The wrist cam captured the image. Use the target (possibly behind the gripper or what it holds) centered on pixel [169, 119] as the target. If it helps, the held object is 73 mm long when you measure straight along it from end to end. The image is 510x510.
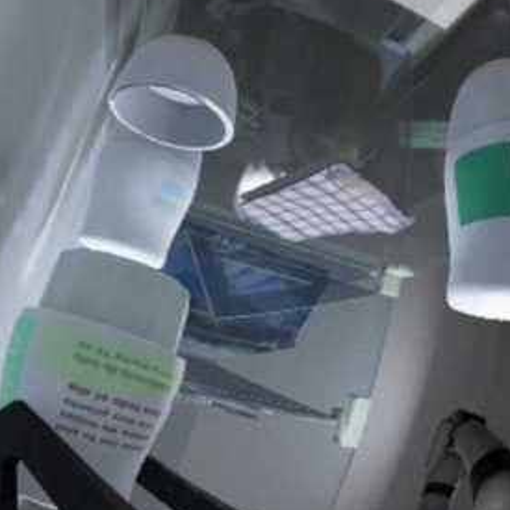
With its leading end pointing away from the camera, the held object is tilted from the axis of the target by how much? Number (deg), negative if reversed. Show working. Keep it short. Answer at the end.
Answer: If it were straight, the held object would be seen about 86° from end-on
It's seen about 74° from end-on
Its tail end leans 86 - 74 = 12° closer to the camera, so its leading end points farther from the camera
Answer: 12
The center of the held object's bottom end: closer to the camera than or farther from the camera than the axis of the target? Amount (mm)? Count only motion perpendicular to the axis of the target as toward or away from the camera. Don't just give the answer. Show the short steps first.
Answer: Leading end at (123,279), target at (169,119)
Gap along the axis ≈ 68.5 mm
Pushed straight in, it lands at (180,103)
Its miss has a component of 18.7 px closer to the camera
Scale that way ≈ 1.18 px/mm
Offset = 18.7 / 1.18 = 15.8 mm
Answer: Closer, 15.8 mm
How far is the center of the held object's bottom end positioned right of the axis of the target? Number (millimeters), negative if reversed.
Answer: 2.4
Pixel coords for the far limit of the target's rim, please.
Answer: (162,142)
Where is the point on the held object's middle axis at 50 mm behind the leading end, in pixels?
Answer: (73,424)
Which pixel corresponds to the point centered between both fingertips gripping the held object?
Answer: (53,422)
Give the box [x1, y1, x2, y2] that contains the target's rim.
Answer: [114, 86, 226, 147]
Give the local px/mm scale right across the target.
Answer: 2.4
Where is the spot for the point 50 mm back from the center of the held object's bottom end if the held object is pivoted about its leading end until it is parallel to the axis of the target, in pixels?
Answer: (74,419)
